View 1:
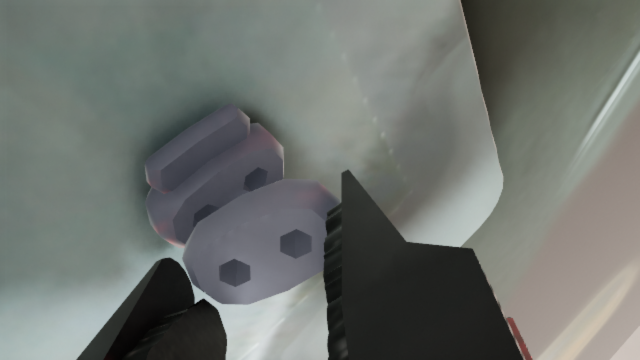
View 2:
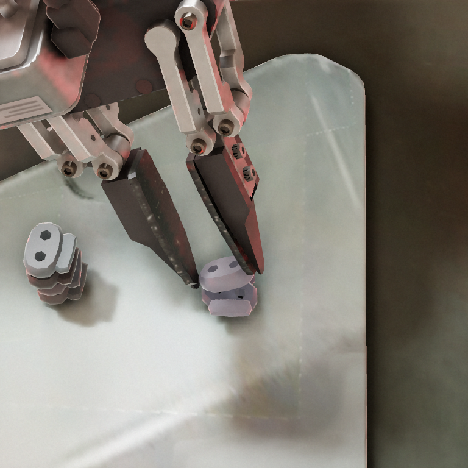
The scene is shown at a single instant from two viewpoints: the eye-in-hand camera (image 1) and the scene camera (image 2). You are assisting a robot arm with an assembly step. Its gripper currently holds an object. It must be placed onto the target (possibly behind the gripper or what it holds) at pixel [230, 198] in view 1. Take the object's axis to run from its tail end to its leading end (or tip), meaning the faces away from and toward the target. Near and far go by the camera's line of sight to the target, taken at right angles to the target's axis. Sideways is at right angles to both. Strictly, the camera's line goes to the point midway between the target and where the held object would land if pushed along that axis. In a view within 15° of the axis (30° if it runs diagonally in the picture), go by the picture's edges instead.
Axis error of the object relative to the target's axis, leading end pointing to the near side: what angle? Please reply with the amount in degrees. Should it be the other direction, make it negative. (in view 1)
-28
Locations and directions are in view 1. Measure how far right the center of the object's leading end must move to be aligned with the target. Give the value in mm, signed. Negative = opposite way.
-0.7
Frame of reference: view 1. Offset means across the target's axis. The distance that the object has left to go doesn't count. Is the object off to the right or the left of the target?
It's off to the right.
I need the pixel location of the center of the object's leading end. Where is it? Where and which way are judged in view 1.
(265, 227)
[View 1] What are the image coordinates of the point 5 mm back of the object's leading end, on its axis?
(265, 248)
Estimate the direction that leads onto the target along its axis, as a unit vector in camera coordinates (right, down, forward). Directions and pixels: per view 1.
[-0.61, -0.53, 0.58]
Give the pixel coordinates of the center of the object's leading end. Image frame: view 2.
(230, 280)
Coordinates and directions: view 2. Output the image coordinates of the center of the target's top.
(229, 290)
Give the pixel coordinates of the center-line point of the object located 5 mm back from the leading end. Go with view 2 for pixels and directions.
(225, 270)
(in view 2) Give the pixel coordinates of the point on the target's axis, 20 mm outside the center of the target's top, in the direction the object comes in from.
(228, 268)
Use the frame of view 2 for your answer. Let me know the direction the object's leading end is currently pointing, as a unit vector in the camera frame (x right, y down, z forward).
[0.39, 0.77, 0.51]
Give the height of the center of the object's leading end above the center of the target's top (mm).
8.4
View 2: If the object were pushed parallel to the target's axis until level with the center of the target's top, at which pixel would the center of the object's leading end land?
(231, 289)
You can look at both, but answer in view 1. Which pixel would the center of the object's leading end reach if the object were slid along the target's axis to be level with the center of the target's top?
(233, 193)
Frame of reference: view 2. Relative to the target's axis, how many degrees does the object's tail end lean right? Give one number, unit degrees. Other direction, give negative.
-21
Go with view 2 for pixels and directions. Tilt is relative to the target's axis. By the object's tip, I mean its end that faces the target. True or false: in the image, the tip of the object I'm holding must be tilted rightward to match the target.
False
